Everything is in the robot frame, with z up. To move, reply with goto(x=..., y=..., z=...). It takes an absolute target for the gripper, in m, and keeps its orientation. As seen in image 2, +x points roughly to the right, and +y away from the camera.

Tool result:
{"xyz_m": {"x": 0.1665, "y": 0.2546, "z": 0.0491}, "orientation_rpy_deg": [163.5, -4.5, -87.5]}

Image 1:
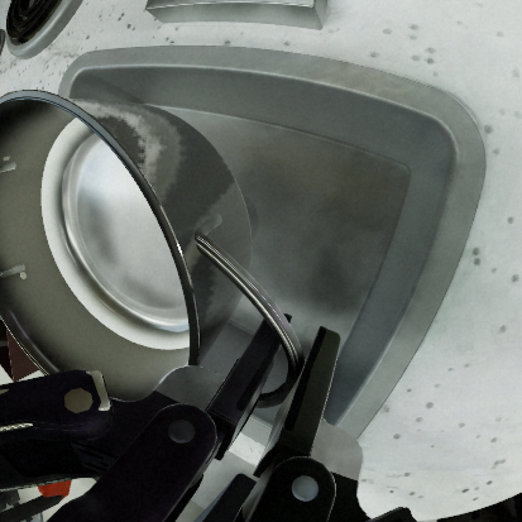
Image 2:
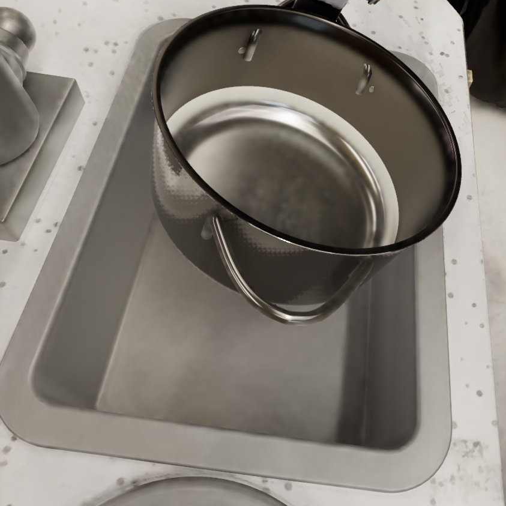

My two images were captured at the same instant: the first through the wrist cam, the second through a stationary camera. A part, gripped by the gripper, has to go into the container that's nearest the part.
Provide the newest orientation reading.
[163.5, -4.5, -87.5]
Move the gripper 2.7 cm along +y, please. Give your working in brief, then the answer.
Now at {"x": 0.1665, "y": 0.2546, "z": 0.0491}
Move by {"x": 0.0000, "y": 0.0270, "z": 0.0000}
x: 0.1665 + 0.0000 = 0.1665
y: 0.2546 + 0.0270 = 0.2816
z: 0.0491 + 0.0000 = 0.0491
Final answer: goto(x=0.1665, y=0.2816, z=0.0491)
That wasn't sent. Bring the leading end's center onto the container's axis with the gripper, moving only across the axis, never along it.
goto(x=0.1609, y=0.2646, z=0.0491)
